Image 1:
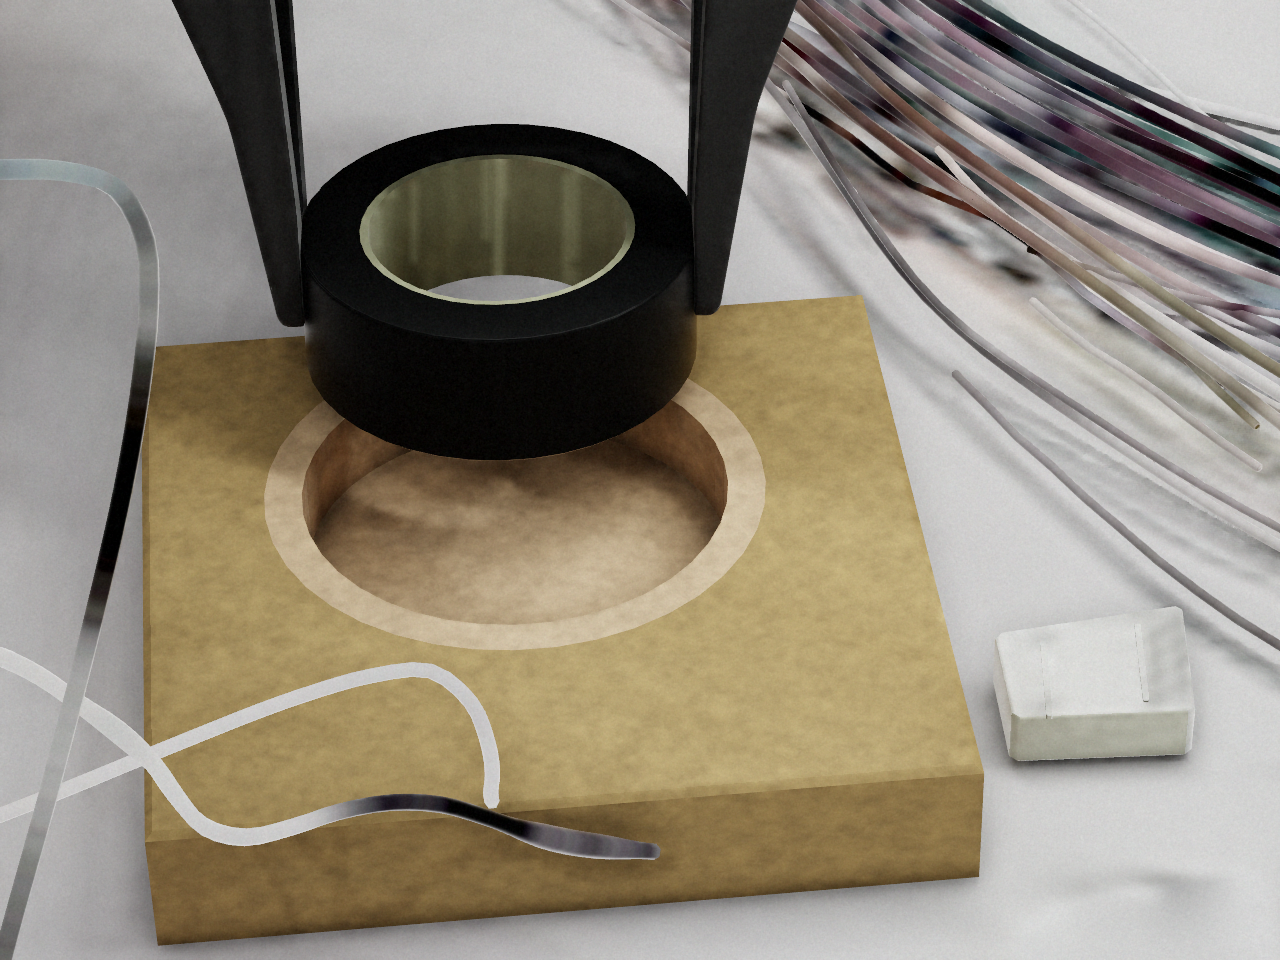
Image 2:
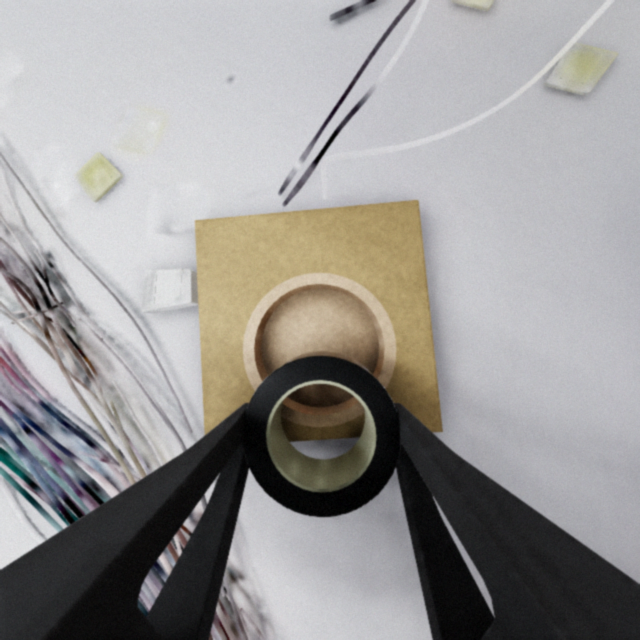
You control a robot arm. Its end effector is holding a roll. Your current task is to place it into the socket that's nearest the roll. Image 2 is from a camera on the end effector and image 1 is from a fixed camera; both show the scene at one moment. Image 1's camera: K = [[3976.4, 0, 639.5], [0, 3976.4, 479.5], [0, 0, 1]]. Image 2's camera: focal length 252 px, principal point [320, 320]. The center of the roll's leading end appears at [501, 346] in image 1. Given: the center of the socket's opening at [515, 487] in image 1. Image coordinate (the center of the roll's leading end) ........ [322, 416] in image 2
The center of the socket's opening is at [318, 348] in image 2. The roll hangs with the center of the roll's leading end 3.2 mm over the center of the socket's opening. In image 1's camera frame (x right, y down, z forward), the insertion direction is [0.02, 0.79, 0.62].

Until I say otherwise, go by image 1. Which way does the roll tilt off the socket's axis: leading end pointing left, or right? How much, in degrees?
0°
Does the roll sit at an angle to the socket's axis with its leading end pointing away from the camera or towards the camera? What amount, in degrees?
Towards, 1°
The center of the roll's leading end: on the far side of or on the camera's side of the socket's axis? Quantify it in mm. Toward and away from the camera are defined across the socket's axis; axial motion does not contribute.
Far side, 29.5 mm
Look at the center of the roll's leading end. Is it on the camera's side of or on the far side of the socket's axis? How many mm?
Far side, 29.5 mm
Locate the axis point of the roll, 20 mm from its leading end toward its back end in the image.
[497, 232]
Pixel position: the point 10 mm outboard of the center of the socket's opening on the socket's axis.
[512, 431]
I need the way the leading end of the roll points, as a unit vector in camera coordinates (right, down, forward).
[0.01, 0.80, 0.60]
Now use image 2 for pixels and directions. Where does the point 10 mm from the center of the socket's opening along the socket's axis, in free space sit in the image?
[317, 349]
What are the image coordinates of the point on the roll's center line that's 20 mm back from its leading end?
[320, 434]
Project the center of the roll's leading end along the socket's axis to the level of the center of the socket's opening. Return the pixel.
[322, 413]
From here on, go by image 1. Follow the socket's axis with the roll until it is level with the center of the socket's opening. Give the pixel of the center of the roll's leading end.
[502, 364]
